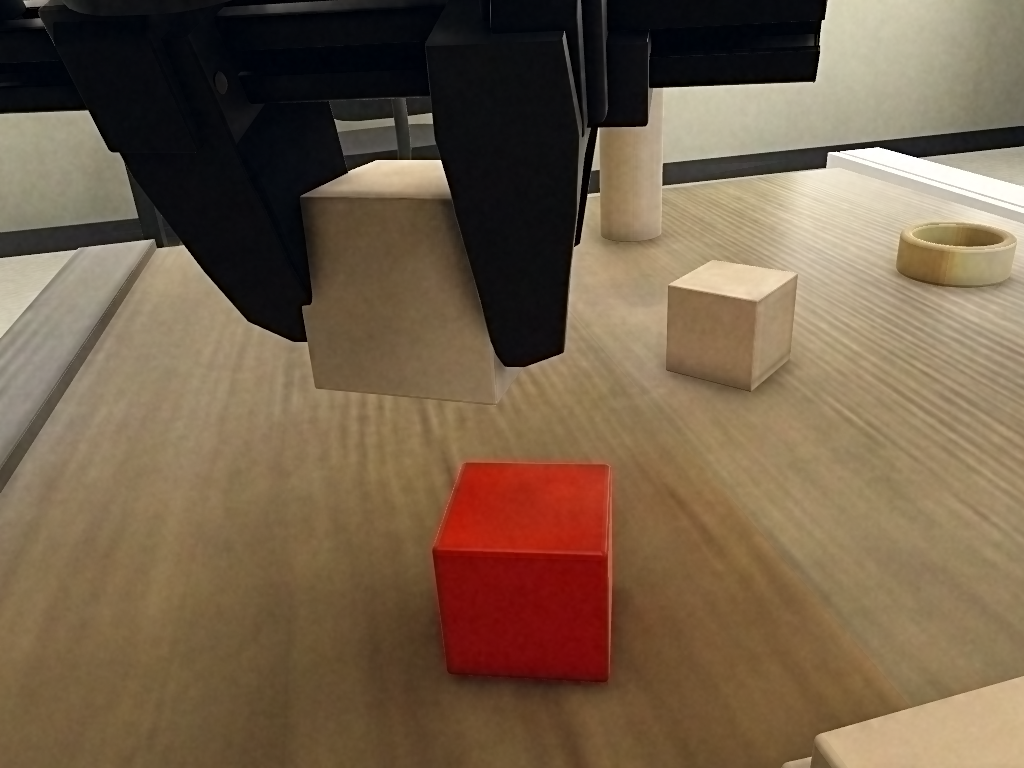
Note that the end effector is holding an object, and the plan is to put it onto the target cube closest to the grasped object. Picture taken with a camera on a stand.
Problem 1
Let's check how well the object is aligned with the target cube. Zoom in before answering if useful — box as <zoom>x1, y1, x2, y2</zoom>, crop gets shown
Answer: <zoom>130, 110, 730, 710</zoom>
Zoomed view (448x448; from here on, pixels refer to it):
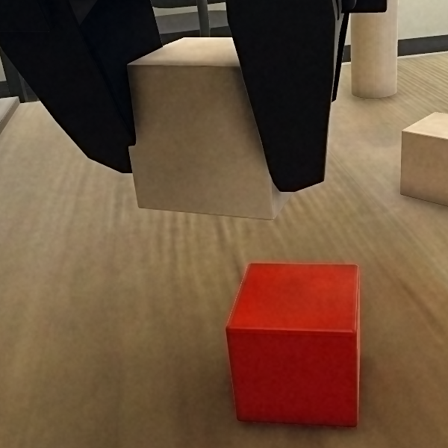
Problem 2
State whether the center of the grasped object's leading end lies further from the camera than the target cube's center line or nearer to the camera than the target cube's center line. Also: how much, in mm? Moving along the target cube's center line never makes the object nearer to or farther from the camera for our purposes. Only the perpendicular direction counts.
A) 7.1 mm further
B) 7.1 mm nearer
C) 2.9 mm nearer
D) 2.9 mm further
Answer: C
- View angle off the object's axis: 68 degrees
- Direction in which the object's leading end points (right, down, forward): [0.05, 0.91, 0.41]
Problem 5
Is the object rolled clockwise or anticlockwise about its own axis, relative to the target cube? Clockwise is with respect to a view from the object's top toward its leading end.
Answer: Clockwise
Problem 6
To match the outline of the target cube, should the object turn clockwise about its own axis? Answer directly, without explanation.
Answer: No
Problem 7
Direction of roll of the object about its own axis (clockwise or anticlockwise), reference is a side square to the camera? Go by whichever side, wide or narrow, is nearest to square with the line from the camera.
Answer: Clockwise
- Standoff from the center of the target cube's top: 30.0 mm
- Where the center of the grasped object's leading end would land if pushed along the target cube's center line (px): (243, 304)
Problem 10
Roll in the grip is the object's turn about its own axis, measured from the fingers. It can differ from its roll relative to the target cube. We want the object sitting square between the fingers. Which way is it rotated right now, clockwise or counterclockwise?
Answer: Right now it's rotated clockwise, by 6°.
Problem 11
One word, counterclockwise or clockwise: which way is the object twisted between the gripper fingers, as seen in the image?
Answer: clockwise
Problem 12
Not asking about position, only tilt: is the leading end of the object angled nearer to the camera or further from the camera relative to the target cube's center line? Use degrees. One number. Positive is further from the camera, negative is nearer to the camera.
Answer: -1
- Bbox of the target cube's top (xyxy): [223, 260, 359, 332]
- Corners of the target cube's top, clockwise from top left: (247, 260), (359, 262), (357, 332), (223, 328)
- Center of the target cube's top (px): (296, 293)
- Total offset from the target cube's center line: 13.0 mm
